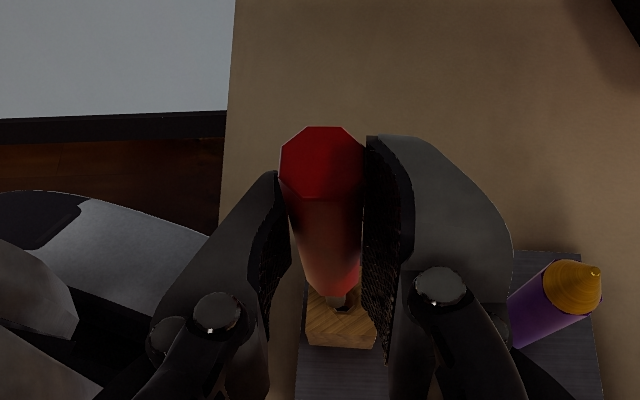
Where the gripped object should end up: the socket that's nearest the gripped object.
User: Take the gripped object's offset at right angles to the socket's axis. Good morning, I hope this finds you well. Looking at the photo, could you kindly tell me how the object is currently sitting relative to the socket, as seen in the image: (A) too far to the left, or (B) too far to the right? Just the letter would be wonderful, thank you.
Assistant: A

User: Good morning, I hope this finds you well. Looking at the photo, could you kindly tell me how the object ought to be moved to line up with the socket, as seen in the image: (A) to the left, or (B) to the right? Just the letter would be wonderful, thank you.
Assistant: B

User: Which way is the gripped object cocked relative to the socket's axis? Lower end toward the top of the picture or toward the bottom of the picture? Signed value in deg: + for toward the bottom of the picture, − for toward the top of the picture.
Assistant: -1

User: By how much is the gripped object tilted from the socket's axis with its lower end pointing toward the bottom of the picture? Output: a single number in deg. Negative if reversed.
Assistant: -1

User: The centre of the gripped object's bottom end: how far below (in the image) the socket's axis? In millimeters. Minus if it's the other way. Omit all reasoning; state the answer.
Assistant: 0.4

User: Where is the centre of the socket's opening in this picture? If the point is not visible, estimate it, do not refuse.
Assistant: (342, 298)

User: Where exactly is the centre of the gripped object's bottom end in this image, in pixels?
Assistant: (335, 298)

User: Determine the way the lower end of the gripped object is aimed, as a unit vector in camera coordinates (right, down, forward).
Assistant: [0.05, 0.42, 0.91]

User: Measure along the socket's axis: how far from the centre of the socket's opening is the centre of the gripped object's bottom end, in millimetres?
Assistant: Hard to tell when looking along the axis: roughly 0 to 6 mm. A side view would help.

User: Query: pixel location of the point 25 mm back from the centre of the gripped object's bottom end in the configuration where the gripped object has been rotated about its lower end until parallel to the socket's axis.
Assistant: (335, 282)

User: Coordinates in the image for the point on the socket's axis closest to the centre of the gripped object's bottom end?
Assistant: (342, 297)

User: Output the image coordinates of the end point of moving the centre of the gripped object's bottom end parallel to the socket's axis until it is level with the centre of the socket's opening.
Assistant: (335, 299)
